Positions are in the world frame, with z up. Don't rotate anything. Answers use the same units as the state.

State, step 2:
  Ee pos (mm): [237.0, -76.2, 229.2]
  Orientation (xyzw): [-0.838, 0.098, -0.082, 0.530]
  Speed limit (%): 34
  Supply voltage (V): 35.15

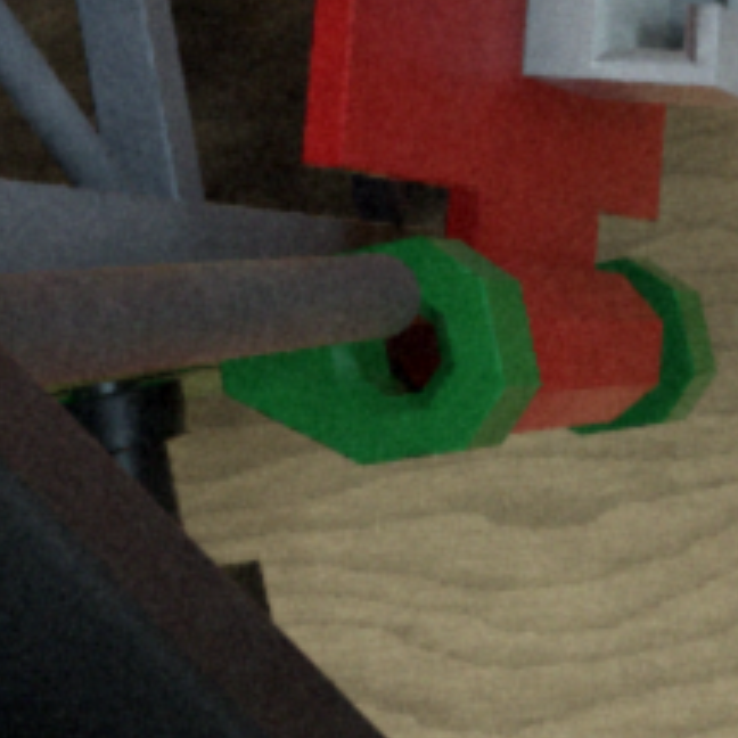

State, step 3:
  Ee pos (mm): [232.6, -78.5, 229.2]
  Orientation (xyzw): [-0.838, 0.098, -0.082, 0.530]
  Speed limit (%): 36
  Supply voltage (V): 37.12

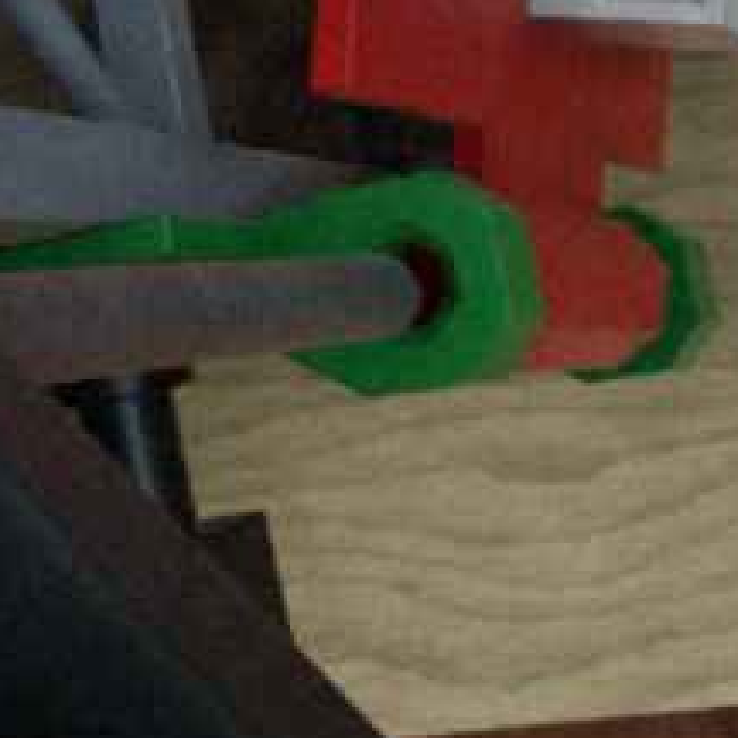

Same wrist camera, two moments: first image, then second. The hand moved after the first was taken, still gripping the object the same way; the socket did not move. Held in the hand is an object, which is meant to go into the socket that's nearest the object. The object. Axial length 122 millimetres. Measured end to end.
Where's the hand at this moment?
[232.6, -78.5, 229.2]
